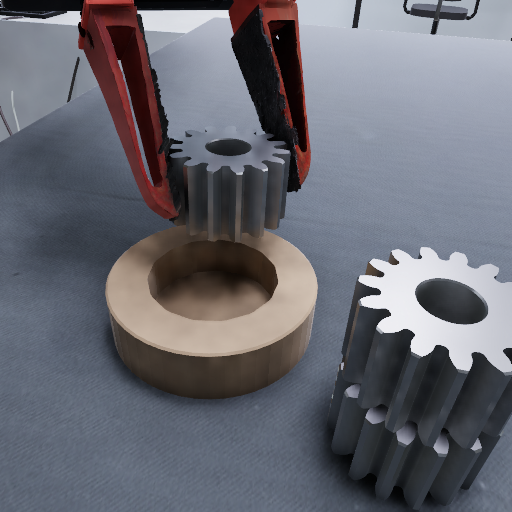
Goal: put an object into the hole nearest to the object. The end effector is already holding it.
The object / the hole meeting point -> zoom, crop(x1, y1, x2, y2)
crop(120, 140, 390, 410)
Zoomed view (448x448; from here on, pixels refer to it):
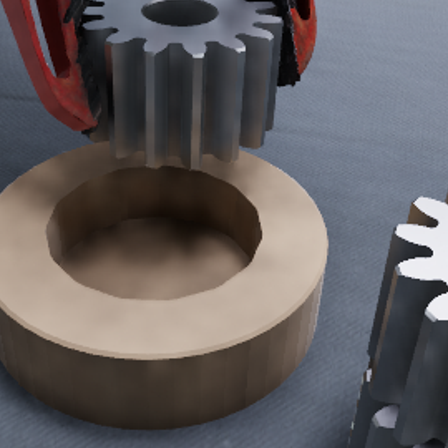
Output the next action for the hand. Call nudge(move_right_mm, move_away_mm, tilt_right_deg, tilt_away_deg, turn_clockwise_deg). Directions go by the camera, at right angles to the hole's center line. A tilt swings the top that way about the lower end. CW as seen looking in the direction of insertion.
nudge(-5.1, -22.6, -1, -1, 0)
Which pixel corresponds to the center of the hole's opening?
[155, 225]
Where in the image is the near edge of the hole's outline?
[154, 301]
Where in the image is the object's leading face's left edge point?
[82, 118]
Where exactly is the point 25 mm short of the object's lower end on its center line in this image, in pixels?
[179, 12]
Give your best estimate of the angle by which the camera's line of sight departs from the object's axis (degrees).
60 degrees
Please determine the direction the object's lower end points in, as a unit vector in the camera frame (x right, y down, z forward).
[-0.05, 0.82, 0.57]
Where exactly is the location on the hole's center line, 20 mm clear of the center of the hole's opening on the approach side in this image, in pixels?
[153, 144]
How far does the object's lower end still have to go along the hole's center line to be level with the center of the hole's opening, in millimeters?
12.3 mm
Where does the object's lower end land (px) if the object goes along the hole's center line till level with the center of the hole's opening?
[178, 164]
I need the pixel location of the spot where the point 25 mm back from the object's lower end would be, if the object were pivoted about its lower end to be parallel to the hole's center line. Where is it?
[178, 13]
